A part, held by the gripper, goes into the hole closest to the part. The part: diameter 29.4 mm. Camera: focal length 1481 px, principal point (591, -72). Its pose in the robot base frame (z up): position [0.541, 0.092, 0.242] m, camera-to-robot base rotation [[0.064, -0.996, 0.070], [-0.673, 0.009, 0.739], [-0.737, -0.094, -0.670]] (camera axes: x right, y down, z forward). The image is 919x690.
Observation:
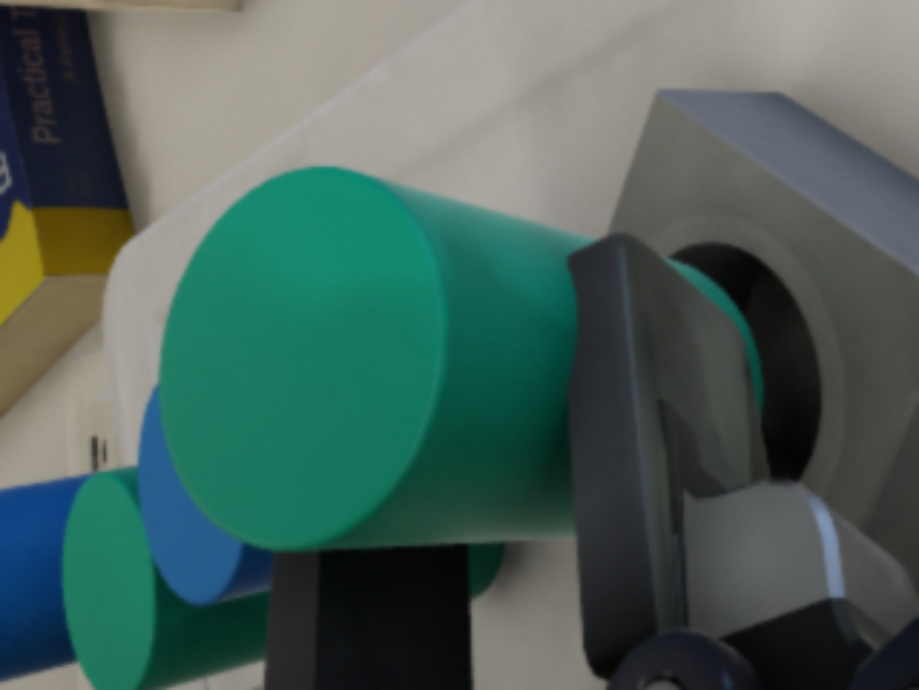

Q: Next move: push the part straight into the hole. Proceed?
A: Not yet. Swing the part's rear end 7 degrees down in the image and 19 degrees farther from the camera, pivoting on its leading end. Then guide it straight in.
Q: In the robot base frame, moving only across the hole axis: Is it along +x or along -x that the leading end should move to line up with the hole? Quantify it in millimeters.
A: 0 mm
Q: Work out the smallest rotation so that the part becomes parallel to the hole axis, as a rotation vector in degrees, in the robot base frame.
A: [-16, -13, 0]
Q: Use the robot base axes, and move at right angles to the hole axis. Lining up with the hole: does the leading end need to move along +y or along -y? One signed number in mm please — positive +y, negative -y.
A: 0
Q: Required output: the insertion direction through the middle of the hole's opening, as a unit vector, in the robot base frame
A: [0.00, 0.00, -1.00]
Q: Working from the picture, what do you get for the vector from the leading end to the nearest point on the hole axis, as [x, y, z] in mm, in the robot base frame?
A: [0.4, -0.2, 0.0]
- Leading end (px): (643, 391)
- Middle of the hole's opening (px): (717, 377)
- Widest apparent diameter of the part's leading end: 276 px
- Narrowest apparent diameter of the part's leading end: 232 px
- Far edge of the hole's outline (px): (628, 391)
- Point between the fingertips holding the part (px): (518, 353)
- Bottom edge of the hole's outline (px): (741, 517)
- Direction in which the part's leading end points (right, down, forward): [0.50, 0.31, 0.81]
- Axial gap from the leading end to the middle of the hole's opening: 12 mm
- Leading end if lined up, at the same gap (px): (644, 388)
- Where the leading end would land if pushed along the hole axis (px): (715, 380)
